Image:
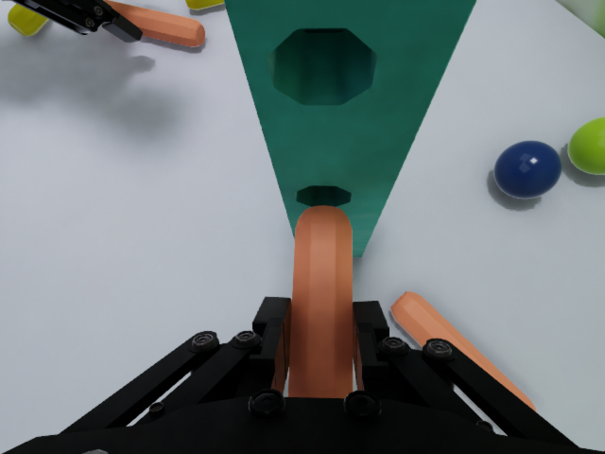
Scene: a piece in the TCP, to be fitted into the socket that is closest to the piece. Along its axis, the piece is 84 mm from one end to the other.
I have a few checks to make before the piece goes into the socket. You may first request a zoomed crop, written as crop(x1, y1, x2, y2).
crop(190, 100, 540, 450)
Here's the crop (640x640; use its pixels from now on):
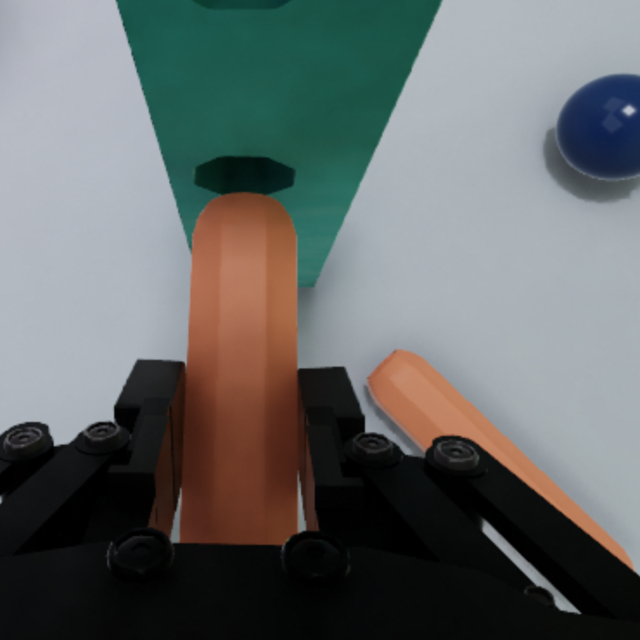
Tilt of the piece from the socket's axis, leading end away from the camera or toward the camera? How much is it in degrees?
0°
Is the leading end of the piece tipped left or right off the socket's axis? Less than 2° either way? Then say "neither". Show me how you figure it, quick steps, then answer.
Leading end at (245,204)
50 mm back along its center line: (239,489)
If it were straight, that would be at (238,489)
The difference has a component of 0.9 px right
At about 6.08 px/mm, that's 0.9 / 6.08 = 0.1 mm
Its rear end leans asin(0.1 / 50) = 0° that way
So: neither
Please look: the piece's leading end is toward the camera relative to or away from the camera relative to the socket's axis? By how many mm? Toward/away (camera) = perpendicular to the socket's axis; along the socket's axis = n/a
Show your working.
Leading end at (245,204), socket at (243,177)
Gap along the axis ≈ 6.6 mm
Pushed straight in, it lands at (245,172)
Its miss has a component of 5.4 px toward the camera
Scale that way ≈ 2.02 px/mm
Offset = 5.4 / 2.02 = 2.7 mm
So: Toward, 2.7 mm
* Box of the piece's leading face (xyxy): [204, 190, 285, 217]
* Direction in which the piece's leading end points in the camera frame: [0.04, -0.95, 0.30]
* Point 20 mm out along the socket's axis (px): (241,277)
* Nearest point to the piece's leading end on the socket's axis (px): (242,209)
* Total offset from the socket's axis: 2.7 mm
